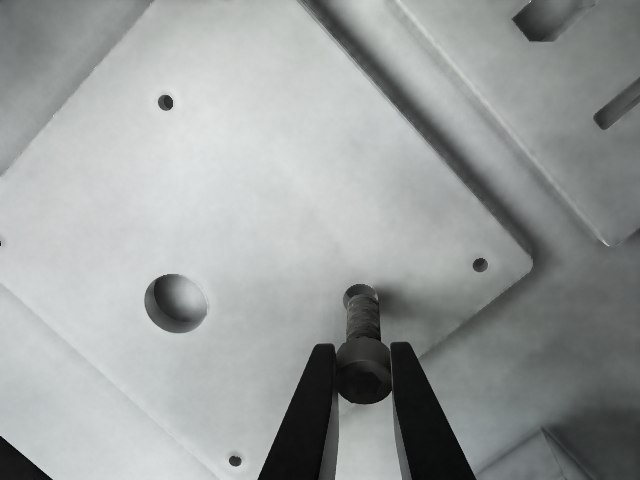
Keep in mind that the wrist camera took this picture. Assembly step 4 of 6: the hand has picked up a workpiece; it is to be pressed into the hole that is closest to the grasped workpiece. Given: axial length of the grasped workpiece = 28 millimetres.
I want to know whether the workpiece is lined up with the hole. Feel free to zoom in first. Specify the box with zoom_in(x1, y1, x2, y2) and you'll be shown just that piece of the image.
zoom_in(270, 270, 410, 410)
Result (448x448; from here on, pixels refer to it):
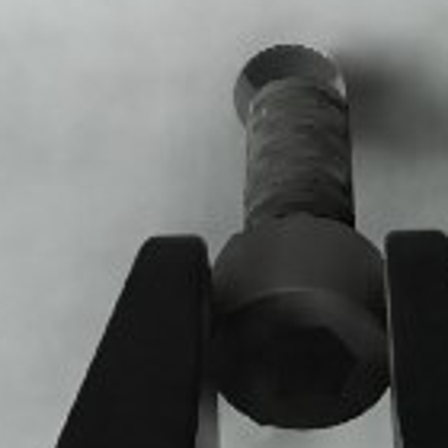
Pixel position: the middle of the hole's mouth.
(290, 96)
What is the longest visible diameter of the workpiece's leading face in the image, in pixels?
102 px
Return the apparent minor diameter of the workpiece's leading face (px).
83 px
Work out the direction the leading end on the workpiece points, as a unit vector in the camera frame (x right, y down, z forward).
[0.06, -0.49, 0.87]
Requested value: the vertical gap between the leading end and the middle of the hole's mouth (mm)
4.2 mm
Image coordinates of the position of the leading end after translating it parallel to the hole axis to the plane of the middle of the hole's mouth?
(298, 93)
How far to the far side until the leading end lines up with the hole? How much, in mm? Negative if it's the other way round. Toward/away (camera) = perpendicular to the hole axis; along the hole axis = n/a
+0.3
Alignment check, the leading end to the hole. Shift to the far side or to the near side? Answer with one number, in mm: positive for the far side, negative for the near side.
+0.3
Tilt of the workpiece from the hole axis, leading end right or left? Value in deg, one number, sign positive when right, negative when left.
-1
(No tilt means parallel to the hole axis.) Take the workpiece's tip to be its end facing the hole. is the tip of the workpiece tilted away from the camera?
no
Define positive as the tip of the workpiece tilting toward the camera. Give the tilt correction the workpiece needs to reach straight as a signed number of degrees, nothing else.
-12
